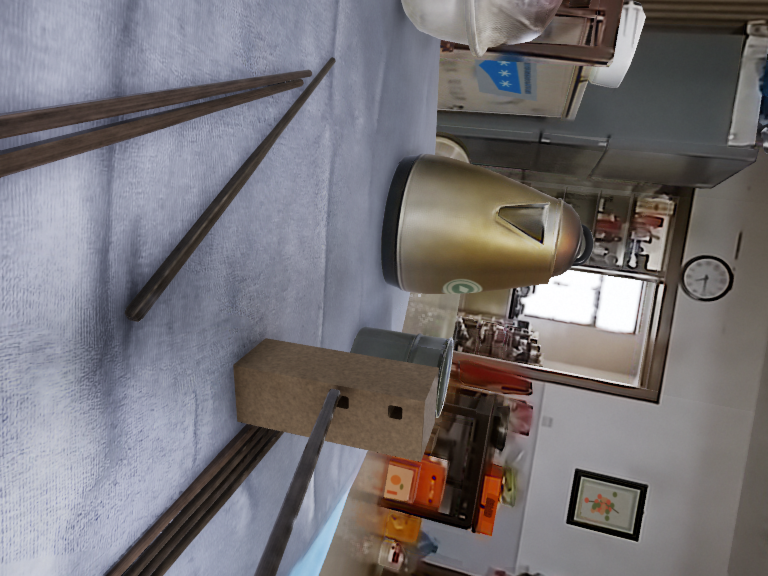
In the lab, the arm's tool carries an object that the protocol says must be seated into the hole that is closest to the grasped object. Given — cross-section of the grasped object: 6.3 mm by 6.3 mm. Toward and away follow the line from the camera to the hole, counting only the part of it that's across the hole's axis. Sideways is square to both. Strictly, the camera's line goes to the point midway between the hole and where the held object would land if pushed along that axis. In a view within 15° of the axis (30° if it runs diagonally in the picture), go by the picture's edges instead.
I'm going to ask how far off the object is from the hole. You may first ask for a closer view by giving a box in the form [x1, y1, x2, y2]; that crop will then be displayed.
[270, 350, 370, 450]
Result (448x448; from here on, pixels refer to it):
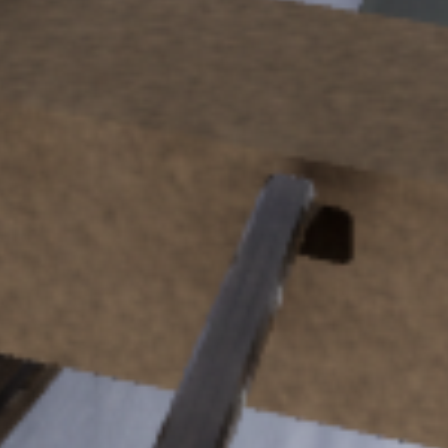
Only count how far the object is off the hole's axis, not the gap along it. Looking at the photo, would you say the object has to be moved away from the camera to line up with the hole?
Yes
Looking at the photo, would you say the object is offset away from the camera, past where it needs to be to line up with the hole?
No
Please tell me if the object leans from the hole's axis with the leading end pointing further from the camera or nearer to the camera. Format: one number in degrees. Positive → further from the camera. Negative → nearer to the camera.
+19
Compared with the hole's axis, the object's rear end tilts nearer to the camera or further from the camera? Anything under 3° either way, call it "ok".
Nearer
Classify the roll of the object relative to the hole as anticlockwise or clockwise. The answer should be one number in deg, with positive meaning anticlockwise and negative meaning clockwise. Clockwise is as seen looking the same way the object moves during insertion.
-8
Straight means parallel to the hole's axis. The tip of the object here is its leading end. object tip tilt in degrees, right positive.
-5
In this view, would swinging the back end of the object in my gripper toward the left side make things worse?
No
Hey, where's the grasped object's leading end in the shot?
[289, 194]
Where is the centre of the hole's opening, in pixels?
[322, 232]
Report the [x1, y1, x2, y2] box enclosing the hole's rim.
[292, 198, 353, 266]
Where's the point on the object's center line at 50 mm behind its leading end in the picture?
[232, 342]
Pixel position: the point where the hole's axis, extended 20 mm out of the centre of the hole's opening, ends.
[262, 318]
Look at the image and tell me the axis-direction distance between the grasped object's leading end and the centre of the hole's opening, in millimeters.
5.2 mm
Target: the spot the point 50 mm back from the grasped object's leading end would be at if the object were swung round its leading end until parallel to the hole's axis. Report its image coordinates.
[114, 431]
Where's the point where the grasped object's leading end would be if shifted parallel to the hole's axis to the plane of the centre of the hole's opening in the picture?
[304, 174]
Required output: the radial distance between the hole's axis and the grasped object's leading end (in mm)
8.4 mm
